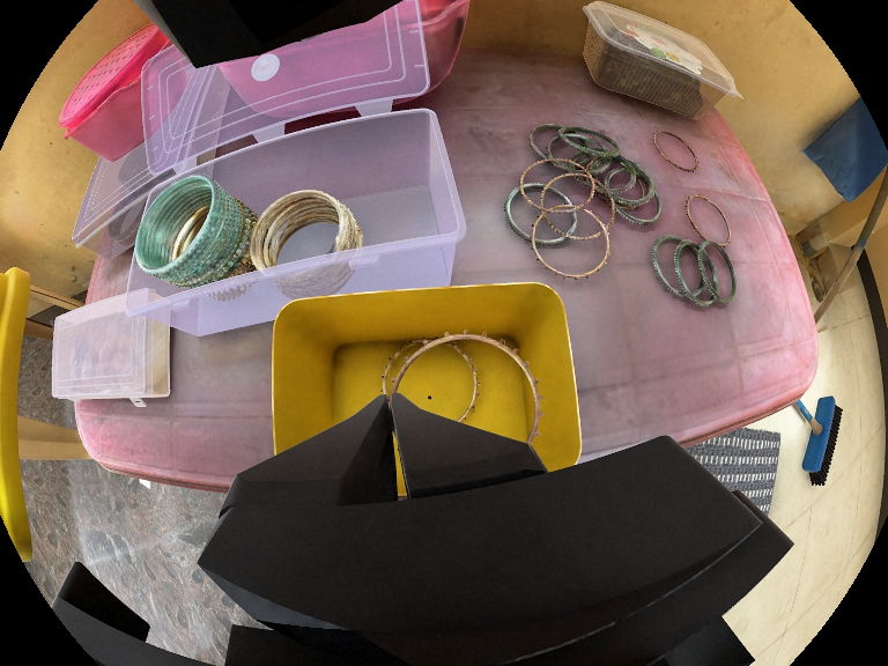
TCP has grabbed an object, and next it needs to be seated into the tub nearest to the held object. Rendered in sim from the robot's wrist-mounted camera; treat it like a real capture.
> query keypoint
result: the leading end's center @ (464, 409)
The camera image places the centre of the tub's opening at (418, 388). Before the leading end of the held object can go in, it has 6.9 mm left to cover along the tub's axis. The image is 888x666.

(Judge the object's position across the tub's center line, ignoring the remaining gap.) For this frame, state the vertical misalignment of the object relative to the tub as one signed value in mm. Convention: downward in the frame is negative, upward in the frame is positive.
-8.1 mm
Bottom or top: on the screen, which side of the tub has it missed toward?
bottom
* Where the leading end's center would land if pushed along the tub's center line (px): (463, 409)
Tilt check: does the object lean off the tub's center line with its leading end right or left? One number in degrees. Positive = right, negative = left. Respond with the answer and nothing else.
3.6
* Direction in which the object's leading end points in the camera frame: [0.07, 0.14, 0.99]
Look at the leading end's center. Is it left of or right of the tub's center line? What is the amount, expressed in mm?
17.3 mm right
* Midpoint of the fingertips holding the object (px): (391, 409)
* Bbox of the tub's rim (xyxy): [278, 283, 580, 488]
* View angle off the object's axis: 5.3 degrees
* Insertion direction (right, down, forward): [0.01, 0.24, 0.97]
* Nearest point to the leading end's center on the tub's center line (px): (417, 387)
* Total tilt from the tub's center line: 6.9 degrees
